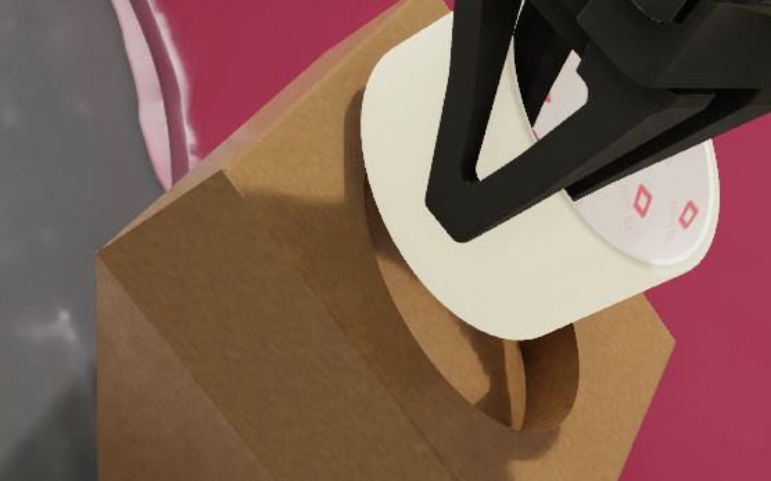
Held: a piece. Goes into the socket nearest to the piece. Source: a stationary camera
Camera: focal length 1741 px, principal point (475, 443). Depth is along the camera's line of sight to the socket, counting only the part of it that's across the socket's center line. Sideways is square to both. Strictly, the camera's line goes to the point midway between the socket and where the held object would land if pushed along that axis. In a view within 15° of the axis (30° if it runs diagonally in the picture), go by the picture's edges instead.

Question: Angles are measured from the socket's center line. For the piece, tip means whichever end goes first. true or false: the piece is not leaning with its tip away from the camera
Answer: false

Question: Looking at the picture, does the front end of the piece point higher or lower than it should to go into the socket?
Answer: higher

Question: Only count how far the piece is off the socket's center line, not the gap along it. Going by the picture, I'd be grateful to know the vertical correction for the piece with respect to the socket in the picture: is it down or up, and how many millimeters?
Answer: Down, 20 mm

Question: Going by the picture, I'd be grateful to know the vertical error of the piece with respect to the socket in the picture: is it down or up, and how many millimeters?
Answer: Up, 20 mm
